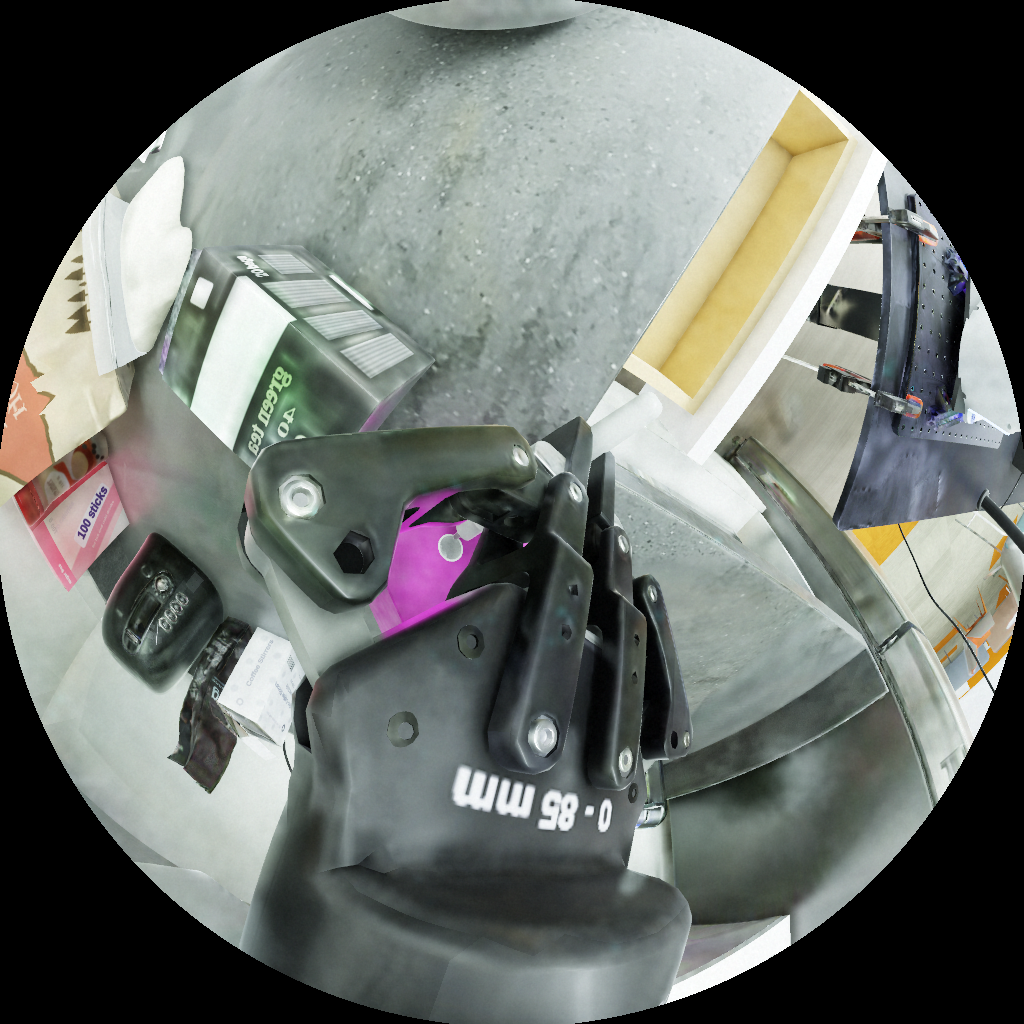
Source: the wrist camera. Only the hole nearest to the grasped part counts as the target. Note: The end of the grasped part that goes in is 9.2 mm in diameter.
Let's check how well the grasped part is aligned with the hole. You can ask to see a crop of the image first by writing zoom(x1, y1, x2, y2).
zoom(390, 480, 490, 580)
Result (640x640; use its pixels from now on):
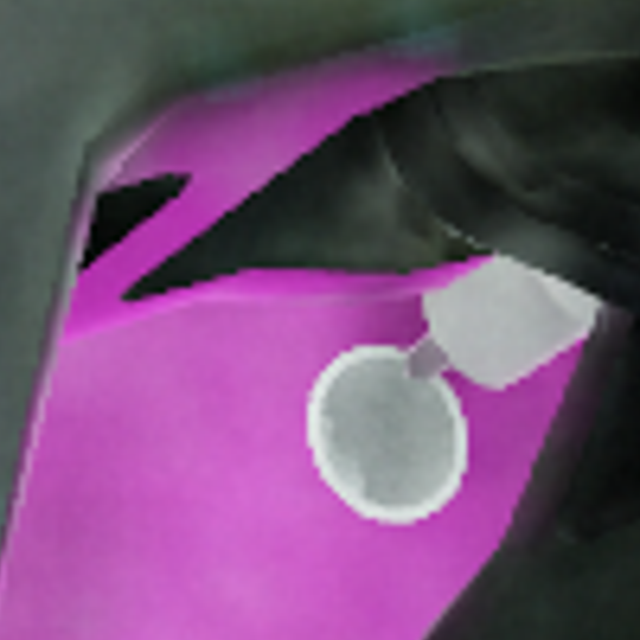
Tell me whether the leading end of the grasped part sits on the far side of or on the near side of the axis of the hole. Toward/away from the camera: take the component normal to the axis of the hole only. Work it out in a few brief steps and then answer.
Leading end at (410, 371), hole at (389, 432)
Gap along the axis ≈ 2.2 mm
Pushed straight in, it lands at (395, 379)
Its miss has a component of 29.4 px to the far side
Scale that way ≈ 11.84 px/mm
Offset = 29.4 / 11.84 = 2.5 mm
So: Far side
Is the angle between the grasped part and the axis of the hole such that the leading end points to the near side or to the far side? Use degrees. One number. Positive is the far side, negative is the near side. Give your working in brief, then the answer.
If it were straight, the grasped part would be seen about 33° from end-on
It's seen about 51° from end-on
Its rear end leans 51 - 33 = 18° to the far side, so its leading end points to the near side
So: -18
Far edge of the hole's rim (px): (447, 403)
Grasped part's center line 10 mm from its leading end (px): (504, 306)
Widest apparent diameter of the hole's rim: 157 px
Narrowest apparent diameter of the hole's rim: 132 px
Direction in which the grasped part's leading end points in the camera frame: [-0.73, 0.48, 0.48]
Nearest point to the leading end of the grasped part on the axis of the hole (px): (404, 425)
